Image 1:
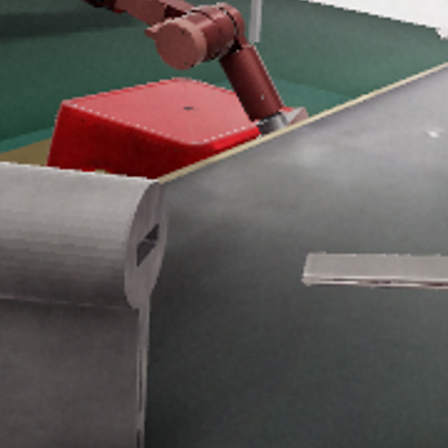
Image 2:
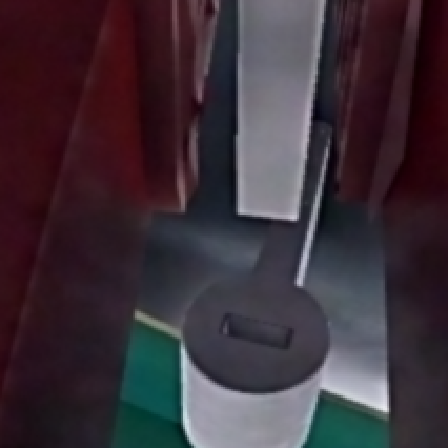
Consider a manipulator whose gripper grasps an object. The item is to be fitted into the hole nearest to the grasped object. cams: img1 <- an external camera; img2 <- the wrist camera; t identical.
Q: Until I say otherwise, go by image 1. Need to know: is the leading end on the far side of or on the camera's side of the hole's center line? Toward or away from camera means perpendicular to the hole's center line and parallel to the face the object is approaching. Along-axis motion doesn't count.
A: far side

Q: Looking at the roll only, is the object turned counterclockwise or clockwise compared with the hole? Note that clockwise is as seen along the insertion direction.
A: counterclockwise

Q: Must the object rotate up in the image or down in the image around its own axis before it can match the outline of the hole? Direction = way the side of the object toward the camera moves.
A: up

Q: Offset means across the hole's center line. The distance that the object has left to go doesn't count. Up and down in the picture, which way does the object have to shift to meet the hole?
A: Up

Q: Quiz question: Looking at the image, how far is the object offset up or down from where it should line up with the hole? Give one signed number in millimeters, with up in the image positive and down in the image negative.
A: -1 mm

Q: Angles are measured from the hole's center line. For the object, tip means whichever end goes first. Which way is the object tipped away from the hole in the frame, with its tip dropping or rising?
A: dropping

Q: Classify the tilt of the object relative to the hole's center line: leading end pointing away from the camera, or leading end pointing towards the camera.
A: away
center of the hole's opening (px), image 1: (147, 244)
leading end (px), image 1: (305, 268)
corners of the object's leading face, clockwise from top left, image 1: (308, 252), (308, 260), (302, 285), (302, 276)
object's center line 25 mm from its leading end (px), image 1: (435, 272)
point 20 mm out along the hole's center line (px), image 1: (258, 255)
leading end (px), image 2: (267, 211)
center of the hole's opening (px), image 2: (256, 331)
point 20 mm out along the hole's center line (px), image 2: (264, 260)
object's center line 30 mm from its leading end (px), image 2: (280, 57)
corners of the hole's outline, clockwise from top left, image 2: (228, 314), (290, 329), (285, 348), (222, 333)
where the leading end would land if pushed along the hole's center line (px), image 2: (256, 321)
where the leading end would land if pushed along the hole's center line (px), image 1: (148, 252)

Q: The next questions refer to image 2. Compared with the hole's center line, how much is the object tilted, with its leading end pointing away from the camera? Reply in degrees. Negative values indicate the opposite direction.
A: +4

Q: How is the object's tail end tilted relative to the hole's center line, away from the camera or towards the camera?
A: towards
